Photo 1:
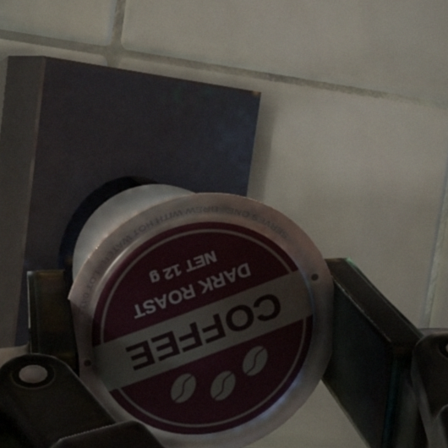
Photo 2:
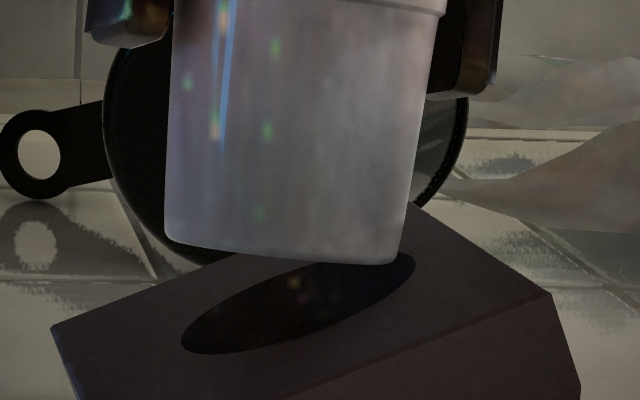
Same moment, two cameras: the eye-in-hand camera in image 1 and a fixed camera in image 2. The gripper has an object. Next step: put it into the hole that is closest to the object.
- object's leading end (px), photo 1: [151, 261]
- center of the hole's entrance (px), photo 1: [126, 258]
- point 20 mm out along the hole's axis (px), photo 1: [182, 275]
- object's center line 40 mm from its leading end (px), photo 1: [195, 320]
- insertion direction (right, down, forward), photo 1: [-0.55, -0.17, 0.82]
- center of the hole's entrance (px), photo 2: [297, 301]
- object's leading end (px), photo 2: [279, 251]
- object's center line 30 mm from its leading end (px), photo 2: [300, 64]
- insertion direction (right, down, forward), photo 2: [0.32, 0.92, 0.22]
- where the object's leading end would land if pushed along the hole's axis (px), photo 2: [297, 302]
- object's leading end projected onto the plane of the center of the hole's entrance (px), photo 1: [128, 254]

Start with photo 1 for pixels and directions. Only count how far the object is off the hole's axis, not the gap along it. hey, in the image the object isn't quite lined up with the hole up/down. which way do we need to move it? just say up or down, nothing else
down

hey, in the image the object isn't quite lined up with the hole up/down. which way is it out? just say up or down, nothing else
up

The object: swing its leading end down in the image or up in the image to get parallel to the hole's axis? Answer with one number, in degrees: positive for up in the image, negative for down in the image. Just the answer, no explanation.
-11.8

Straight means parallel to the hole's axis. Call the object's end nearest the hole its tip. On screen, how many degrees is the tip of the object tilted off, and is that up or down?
11.8°, up

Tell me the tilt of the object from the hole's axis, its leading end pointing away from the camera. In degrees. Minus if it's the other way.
25.2

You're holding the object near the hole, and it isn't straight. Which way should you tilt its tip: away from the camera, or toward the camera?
toward
